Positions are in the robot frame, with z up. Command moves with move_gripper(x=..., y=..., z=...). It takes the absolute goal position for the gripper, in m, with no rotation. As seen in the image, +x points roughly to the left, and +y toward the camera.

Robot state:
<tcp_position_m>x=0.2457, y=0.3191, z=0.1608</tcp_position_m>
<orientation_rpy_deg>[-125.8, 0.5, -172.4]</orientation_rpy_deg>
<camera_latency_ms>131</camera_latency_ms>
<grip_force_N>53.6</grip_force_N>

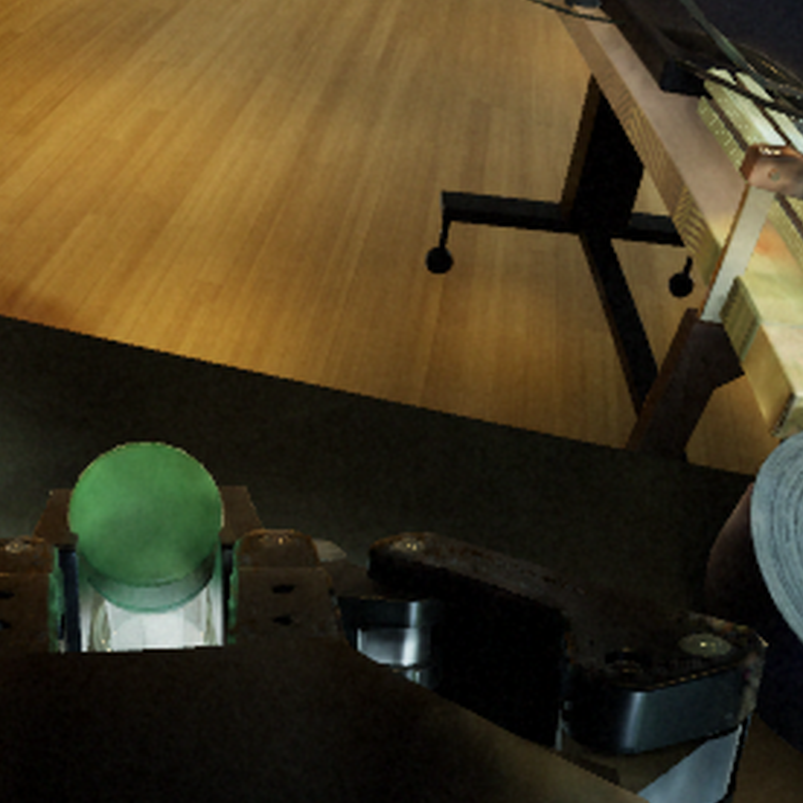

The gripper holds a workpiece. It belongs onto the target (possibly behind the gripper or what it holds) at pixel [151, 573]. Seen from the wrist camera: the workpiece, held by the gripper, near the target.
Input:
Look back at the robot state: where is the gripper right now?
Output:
x=0.2457, y=0.3191, z=0.1608

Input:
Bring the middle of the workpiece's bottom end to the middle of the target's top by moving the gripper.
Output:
move_gripper(x=0.2453, y=0.3206, z=0.1553)

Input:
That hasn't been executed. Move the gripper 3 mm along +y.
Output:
move_gripper(x=0.2457, y=0.3221, z=0.1608)
